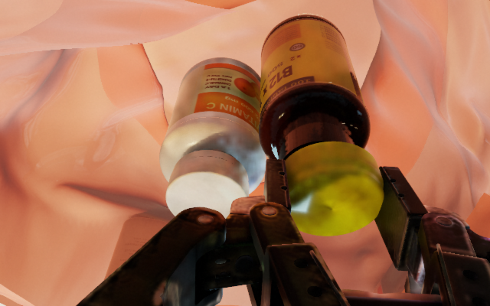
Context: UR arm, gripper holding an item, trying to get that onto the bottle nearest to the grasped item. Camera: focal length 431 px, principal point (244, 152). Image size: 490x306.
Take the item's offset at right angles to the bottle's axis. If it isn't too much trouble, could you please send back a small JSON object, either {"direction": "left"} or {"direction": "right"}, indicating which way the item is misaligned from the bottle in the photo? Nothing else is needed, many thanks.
{"direction": "right"}

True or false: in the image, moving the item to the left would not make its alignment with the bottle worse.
True

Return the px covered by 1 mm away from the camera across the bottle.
1.8

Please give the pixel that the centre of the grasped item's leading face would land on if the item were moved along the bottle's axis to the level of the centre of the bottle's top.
(326, 173)

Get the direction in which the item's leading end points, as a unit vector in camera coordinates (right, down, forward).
[0.03, -0.69, 0.72]

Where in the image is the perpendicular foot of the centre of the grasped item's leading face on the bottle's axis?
(320, 178)

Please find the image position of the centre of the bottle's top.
(319, 172)

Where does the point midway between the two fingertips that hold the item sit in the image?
(327, 184)

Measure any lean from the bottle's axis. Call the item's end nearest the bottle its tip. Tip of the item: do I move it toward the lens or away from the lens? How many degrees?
Away from the lens, 4°

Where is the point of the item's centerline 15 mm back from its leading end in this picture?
(331, 208)

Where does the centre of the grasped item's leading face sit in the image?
(327, 178)
